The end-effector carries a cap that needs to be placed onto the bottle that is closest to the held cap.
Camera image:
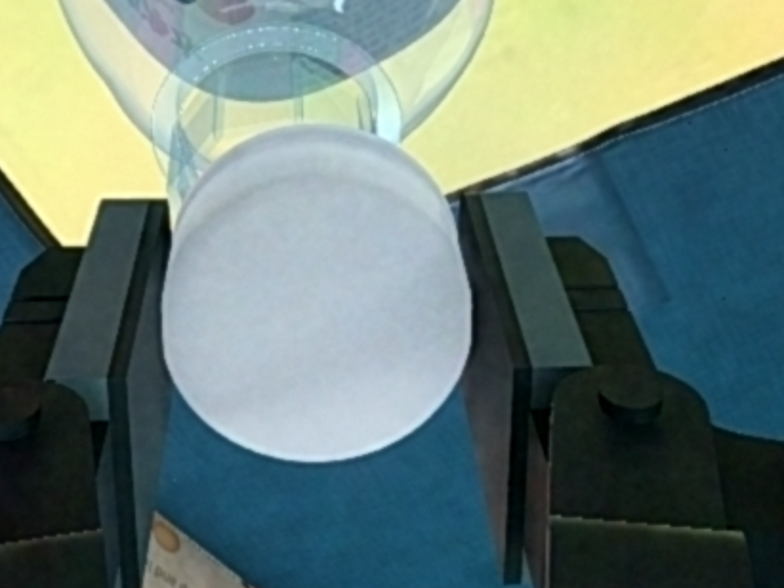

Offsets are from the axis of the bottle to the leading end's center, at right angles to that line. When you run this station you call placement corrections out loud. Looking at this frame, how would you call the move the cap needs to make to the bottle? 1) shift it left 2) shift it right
1
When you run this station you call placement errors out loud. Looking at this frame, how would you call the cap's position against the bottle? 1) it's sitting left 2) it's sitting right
2
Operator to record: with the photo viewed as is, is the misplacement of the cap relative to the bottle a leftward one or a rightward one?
Rightward
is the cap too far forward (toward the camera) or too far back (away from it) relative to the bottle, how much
too far forward, 2.0 mm
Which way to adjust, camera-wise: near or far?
Far.
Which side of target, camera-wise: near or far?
Near.
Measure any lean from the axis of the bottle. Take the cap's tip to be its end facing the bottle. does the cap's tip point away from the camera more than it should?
yes
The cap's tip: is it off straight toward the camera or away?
Away, by 14°.
